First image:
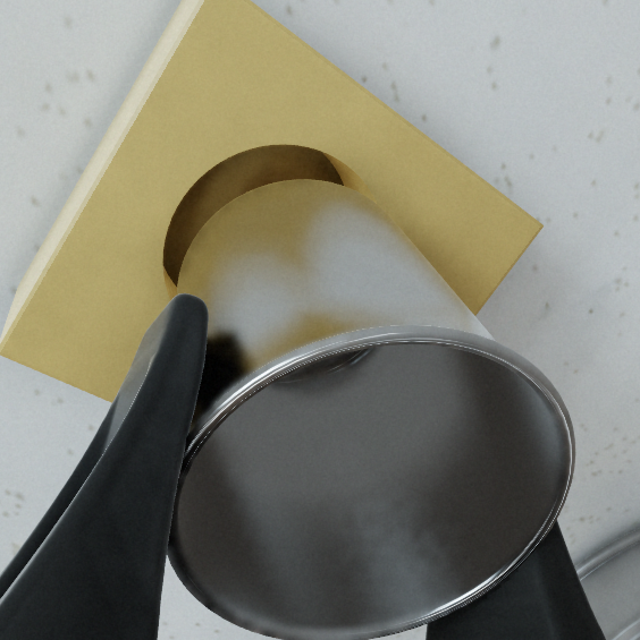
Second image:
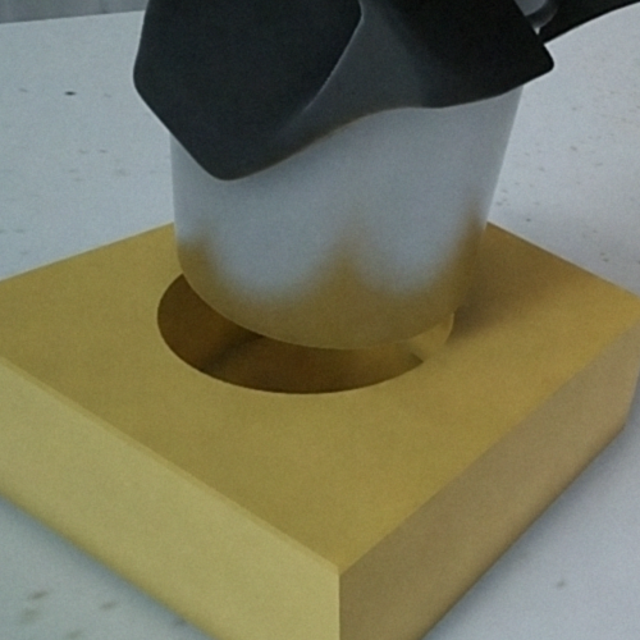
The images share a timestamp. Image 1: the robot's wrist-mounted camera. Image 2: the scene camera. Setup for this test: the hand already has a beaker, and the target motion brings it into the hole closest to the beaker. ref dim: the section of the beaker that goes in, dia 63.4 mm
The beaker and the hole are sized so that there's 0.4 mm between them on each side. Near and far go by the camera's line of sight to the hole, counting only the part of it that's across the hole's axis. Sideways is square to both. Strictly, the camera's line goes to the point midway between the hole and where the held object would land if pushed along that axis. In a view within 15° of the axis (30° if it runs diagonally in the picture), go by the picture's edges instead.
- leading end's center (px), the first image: (294, 287)
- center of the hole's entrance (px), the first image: (278, 260)
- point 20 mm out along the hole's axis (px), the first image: (296, 285)
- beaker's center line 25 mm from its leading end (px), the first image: (312, 336)
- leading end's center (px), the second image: (333, 264)
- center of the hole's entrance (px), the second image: (316, 307)
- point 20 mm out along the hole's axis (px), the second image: (314, 238)
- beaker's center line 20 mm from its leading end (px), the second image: (341, 197)
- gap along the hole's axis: 12.1 mm
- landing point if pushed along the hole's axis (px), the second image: (334, 305)
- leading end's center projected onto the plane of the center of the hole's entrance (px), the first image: (283, 272)
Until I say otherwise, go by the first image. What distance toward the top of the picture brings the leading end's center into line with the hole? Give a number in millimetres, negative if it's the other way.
3.8
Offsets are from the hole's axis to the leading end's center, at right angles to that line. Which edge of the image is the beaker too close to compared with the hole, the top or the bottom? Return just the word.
bottom
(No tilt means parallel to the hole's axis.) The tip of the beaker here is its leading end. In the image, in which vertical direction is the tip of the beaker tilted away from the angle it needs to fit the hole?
Up
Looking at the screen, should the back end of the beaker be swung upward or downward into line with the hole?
upward
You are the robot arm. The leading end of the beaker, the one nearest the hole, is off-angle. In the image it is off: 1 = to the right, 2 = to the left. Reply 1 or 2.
1
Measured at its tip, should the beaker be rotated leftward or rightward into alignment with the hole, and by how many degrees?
Leftward, 5°
